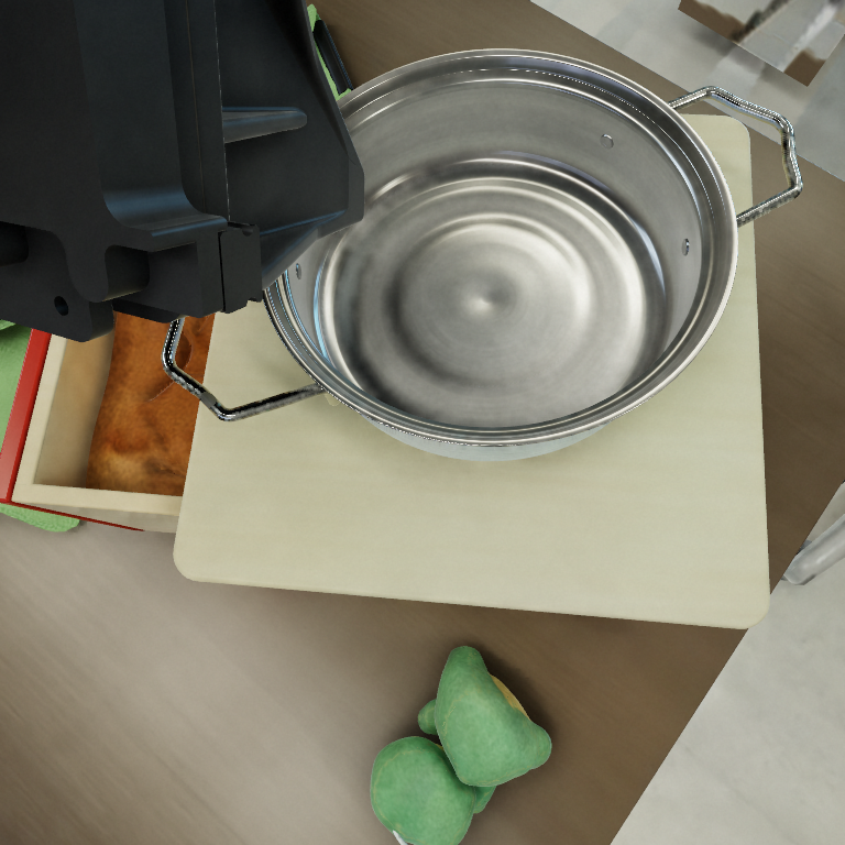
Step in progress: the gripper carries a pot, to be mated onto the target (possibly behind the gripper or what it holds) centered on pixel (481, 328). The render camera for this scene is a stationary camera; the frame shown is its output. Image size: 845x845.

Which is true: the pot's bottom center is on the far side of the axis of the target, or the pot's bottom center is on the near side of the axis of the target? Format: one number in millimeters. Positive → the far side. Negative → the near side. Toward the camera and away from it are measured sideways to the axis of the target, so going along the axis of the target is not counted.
+0.5
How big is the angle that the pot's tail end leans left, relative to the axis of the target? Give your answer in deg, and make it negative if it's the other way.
+3
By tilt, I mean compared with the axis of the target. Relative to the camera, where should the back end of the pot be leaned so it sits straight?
Toward the camera
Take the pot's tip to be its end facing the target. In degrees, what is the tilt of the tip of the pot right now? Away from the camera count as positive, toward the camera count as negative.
-6°
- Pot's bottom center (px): [487, 299]
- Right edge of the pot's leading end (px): [661, 314]
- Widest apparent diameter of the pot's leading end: 340 px
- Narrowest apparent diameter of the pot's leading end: 292 px
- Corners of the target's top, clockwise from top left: [253, 91], [751, 115], [774, 633], [166, 578]
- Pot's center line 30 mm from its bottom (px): [489, 222]
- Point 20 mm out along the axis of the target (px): [485, 297]
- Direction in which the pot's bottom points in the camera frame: [0.08, 0.36, 0.93]
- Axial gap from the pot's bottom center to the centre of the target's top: 17.7 mm
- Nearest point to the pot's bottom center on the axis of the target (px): [484, 301]
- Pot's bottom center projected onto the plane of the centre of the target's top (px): [483, 327]
